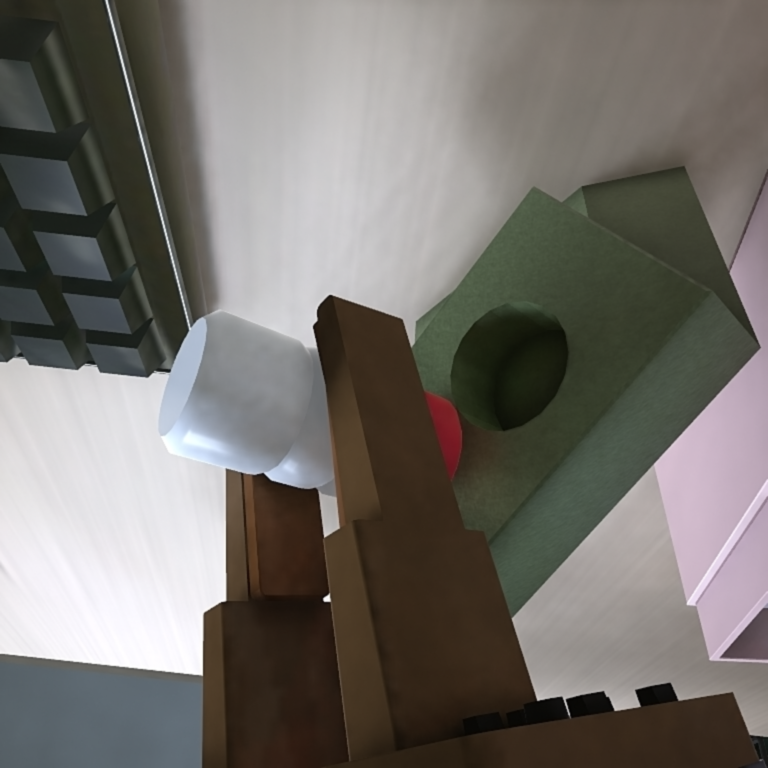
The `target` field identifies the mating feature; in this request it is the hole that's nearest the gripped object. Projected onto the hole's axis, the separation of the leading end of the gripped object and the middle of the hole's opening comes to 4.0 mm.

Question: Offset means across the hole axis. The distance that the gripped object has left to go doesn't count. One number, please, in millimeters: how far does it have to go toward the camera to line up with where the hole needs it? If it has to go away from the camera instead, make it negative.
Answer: +4.5 mm
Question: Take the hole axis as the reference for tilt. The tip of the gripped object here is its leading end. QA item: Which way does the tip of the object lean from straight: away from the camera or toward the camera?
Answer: The tip leans 16° toward the camera.
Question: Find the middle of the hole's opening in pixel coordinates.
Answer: (505, 365)
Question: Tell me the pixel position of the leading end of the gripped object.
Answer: (426, 455)
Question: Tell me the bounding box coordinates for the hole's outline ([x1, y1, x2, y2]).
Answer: [450, 302, 567, 430]
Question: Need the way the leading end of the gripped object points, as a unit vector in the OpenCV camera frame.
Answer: [0.83, 0.31, 0.46]
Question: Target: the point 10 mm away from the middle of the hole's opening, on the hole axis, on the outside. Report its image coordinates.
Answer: (472, 346)
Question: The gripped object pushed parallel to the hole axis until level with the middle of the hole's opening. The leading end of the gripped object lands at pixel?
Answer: (440, 460)
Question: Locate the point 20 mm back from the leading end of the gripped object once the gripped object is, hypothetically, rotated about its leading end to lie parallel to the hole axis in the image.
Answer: (345, 428)
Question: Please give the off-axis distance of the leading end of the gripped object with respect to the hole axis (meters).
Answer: 0.0204 m
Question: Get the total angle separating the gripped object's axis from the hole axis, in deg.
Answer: 16°
